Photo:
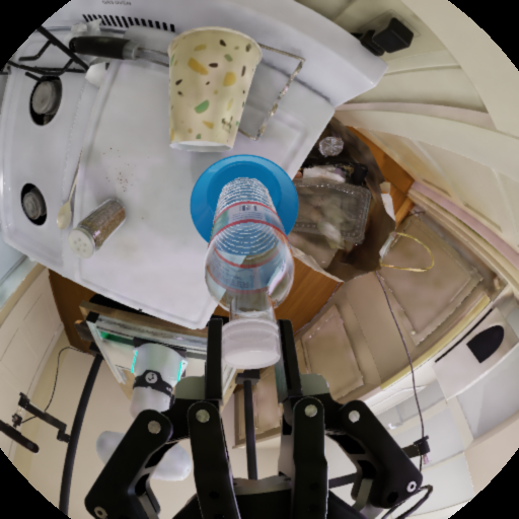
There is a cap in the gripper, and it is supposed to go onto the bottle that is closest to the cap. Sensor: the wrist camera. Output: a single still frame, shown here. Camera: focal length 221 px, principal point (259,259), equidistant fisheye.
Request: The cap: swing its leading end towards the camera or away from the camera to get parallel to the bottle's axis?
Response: away
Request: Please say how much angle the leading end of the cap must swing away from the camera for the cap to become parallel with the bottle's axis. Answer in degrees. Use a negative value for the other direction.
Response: +9
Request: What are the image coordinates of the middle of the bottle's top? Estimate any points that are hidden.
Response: (253,326)
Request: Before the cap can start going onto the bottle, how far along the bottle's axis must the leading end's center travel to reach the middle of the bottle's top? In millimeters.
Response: 8 mm
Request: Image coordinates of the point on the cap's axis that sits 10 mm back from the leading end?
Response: (250,351)
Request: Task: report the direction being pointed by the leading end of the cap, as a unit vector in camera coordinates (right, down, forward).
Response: [-0.08, -0.70, 0.71]
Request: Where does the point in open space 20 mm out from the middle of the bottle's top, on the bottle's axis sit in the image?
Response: (255,359)
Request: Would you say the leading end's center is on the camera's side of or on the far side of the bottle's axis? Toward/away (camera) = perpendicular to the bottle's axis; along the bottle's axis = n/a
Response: camera's side
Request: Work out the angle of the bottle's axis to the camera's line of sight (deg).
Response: 52
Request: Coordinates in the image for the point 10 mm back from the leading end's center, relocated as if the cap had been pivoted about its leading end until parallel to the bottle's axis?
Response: (250,349)
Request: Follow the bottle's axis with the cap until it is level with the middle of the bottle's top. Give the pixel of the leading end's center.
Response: (248,320)
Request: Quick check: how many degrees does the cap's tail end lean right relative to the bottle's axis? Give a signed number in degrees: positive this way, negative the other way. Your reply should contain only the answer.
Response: +1
